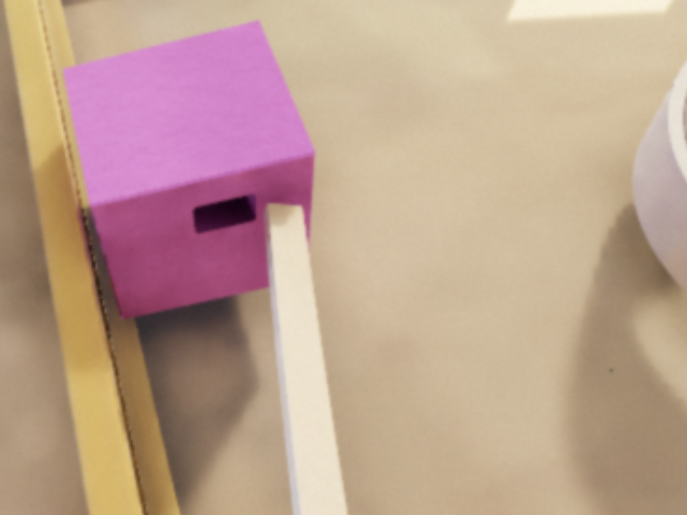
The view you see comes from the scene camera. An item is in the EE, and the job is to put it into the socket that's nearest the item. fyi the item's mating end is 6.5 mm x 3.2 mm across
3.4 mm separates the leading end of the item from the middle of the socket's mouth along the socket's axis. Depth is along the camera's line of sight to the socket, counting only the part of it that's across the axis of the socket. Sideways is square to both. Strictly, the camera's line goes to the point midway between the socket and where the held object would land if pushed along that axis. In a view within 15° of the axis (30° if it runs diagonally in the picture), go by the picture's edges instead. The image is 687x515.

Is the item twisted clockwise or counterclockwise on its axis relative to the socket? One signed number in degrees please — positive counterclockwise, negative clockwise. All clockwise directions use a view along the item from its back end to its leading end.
-14

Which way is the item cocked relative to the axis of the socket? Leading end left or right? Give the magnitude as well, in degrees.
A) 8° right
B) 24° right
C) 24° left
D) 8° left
A

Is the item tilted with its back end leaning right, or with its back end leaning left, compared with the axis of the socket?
Left

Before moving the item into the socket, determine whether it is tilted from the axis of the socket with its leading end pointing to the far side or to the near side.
Far side

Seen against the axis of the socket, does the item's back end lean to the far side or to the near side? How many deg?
10° to the near side
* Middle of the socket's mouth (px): (224, 214)
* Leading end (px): (282, 211)
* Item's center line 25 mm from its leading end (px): (302, 327)
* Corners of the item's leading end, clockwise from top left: (266, 202), (302, 205), (298, 219), (262, 216)
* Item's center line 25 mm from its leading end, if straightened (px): (330, 337)
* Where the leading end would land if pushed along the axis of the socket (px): (276, 196)
